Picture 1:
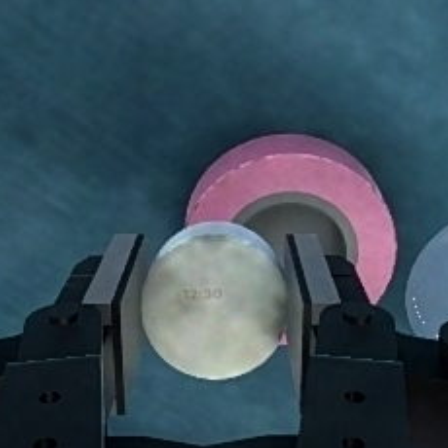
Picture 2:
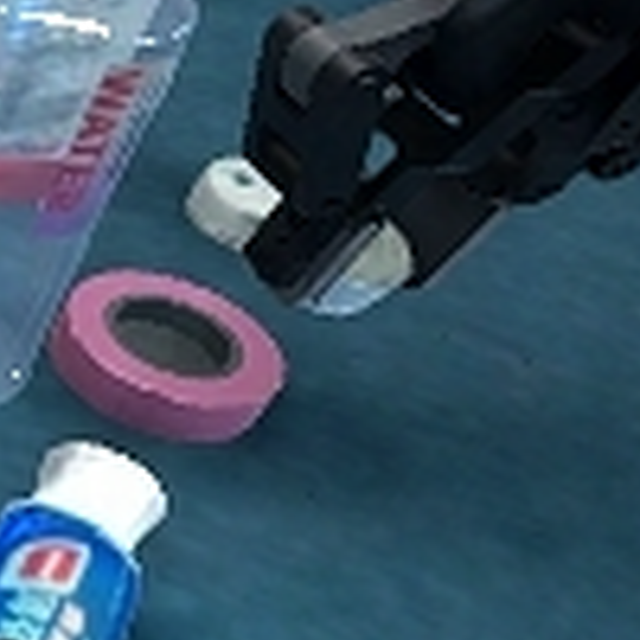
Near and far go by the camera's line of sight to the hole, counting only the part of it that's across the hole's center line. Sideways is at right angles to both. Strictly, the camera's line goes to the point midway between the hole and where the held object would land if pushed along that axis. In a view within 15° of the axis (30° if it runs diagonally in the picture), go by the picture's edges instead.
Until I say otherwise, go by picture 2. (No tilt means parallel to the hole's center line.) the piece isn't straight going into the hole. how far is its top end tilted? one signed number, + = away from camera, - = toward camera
-9°
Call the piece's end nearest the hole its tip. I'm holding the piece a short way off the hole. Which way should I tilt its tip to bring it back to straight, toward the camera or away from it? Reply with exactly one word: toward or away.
toward
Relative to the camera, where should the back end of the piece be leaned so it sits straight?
Away from the camera
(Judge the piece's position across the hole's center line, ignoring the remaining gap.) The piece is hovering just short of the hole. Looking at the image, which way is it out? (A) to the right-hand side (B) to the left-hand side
A
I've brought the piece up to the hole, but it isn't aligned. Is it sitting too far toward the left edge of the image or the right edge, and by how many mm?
The right edge, 21 mm
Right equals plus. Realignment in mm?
-21 mm
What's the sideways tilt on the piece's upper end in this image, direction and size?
Right, 13°
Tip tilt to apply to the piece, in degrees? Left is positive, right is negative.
-13°
